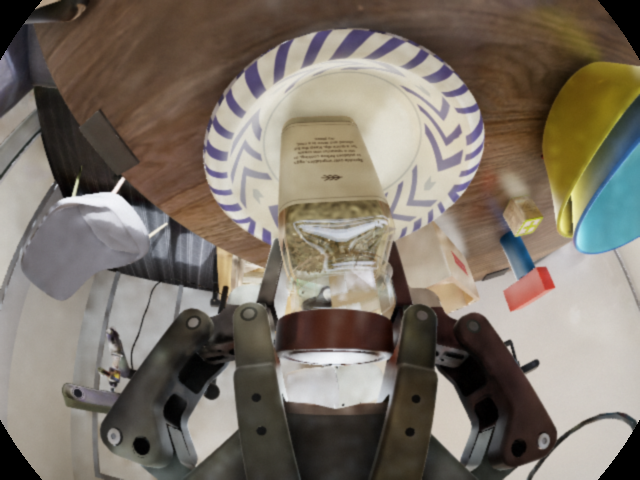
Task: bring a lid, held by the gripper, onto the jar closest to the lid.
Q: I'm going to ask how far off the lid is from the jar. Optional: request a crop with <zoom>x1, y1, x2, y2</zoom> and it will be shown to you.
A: <zoom>230, 220, 430, 420</zoom>
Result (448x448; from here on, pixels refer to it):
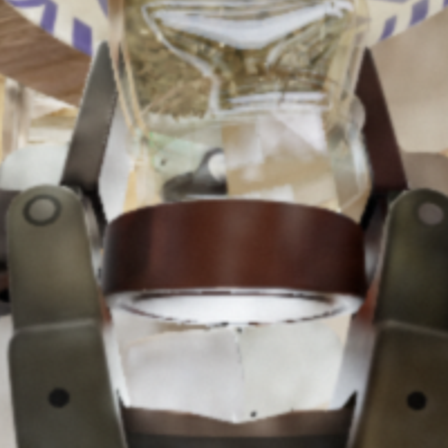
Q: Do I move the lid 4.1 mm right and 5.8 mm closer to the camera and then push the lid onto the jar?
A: Not yet. Tilt the lid's back end 7.1° right, pivoting on its leading end. Then make that move, and push it straight on.
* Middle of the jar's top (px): [254, 205]
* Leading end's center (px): [233, 239]
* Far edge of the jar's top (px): [256, 235]
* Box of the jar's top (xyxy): [137, 158, 368, 237]
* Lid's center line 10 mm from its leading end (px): [232, 297]
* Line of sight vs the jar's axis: 72.0°
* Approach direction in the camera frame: [-0.09, -0.82, 0.57]
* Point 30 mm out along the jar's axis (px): [278, 393]
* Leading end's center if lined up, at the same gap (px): [257, 227]
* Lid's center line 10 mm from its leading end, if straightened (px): [240, 297]
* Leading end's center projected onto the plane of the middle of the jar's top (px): [231, 218]
